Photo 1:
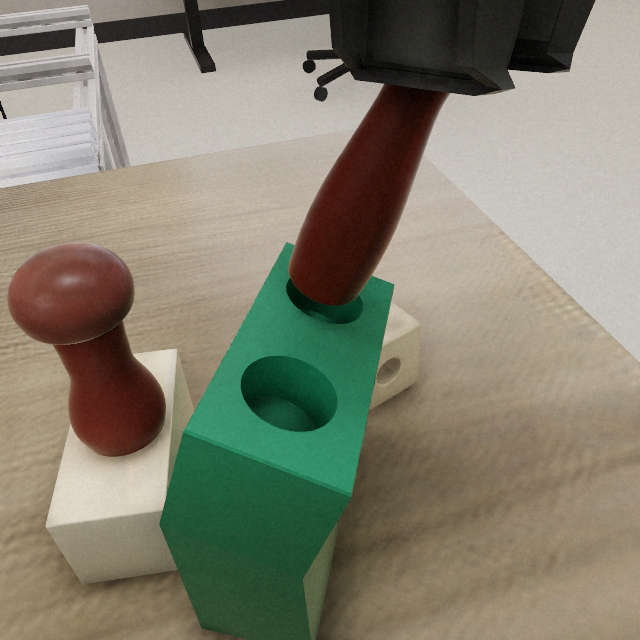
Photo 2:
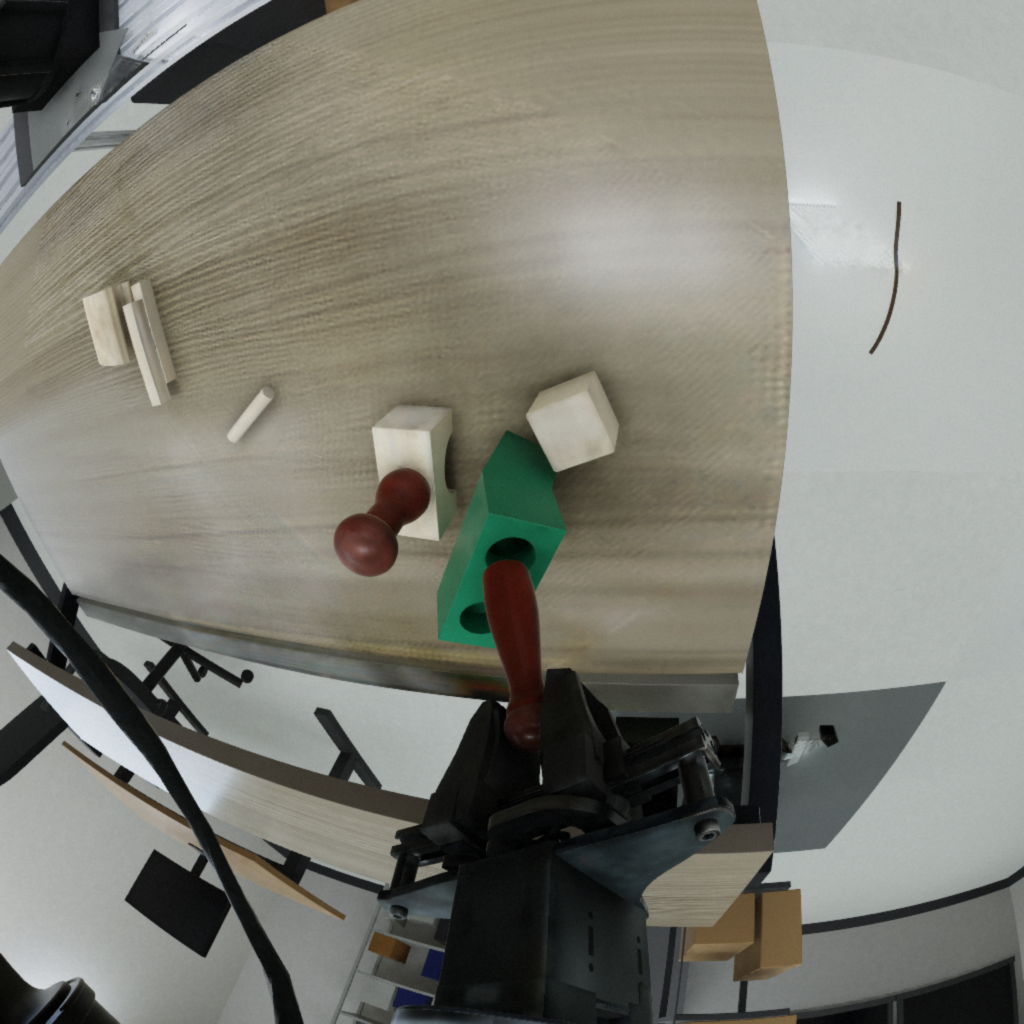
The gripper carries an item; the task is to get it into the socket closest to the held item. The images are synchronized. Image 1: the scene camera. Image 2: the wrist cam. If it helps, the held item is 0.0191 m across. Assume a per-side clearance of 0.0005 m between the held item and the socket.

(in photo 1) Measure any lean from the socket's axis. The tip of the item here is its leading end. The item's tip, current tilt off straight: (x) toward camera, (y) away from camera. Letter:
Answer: y

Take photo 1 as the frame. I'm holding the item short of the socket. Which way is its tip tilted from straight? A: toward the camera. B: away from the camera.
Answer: B

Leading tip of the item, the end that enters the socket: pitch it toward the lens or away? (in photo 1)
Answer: Toward the lens

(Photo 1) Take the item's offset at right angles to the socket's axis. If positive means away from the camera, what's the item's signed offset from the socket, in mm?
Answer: -3.3 mm

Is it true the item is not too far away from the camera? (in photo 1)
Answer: Yes

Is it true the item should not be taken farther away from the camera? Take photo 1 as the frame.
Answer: No

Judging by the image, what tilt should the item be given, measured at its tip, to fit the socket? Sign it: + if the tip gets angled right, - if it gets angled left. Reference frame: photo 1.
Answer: 4°

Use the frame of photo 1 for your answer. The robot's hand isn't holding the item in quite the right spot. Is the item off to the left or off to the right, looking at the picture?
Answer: It's off to the left.

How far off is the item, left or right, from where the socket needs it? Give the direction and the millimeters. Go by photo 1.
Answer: 1.9 mm left
